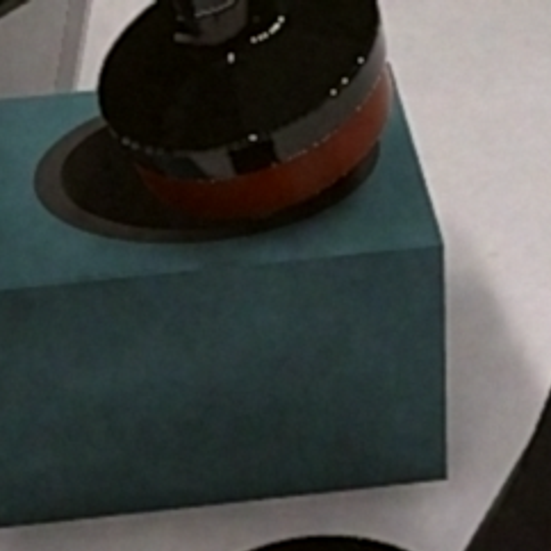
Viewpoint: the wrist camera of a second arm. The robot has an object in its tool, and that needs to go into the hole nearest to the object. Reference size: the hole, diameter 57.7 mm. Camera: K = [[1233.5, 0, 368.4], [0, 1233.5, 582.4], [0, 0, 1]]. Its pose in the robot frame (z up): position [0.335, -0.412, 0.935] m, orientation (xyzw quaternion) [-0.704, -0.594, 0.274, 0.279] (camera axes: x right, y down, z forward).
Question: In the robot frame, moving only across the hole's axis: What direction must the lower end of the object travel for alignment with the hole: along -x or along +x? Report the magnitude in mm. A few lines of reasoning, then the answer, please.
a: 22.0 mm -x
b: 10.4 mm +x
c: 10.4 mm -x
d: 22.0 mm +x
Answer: Move right ≈ -11.4 mm, along [0.01, 1.00, 0.00]
Move farther from the camera ≈ 10.3 mm, along [-1.00, 0.01, 0.00]
x: -11.4 × 0.01 + 10.3 × -1.0 = -10.4 mm
So: c
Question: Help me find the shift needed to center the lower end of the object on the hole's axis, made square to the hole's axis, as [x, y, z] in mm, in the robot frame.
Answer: [-10.4, -11.3, 0.0]
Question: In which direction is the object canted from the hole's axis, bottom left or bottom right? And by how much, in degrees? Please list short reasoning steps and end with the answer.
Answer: Bottom at (263, 121)
20 mm back along its center line: (226, 26)
If it were straight, that would be at (250, 9)
The difference has a component of 26.2 px left
At about 5.8 px/mm, that's 26.2 / 5.8 = 4.5 mm
Its back end leans asin(4.5 / 20) = 13° that way, so its bottom points right
So: 13 degrees right
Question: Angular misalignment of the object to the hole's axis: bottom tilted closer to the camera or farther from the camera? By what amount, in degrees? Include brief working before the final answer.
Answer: If it were straight, the object would be seen about 67° from end-on
It's seen about 55° from end-on
Its back end leans 67 - 55 = 12° closer to the camera, so its bottom points farther from the camera
So: 12 degrees farther
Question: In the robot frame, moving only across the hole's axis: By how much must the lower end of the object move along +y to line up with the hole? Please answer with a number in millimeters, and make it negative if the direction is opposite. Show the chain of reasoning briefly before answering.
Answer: Move right ≈ -11.4 mm, along [0.01, 1.00, 0.00]
Move farther from the camera ≈ 10.3 mm, along [-1.00, 0.01, 0.00]
y: -11.4 × 1.0 + 10.3 × 0.01 = -11.3 mm
So: -11.3
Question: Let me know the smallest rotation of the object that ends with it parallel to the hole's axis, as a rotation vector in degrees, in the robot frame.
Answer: [-13, -12, 0]
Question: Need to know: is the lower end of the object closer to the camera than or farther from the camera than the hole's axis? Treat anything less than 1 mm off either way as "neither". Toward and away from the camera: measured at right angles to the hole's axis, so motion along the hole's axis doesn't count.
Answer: Closer
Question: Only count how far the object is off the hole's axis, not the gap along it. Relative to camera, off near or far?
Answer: Near
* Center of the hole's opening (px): (207, 157)
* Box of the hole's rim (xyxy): [59, 96, 353, 230]
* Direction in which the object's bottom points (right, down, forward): [0.25, 0.50, 0.83]
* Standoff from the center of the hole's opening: 10.3 mm
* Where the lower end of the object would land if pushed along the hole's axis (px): (269, 174)
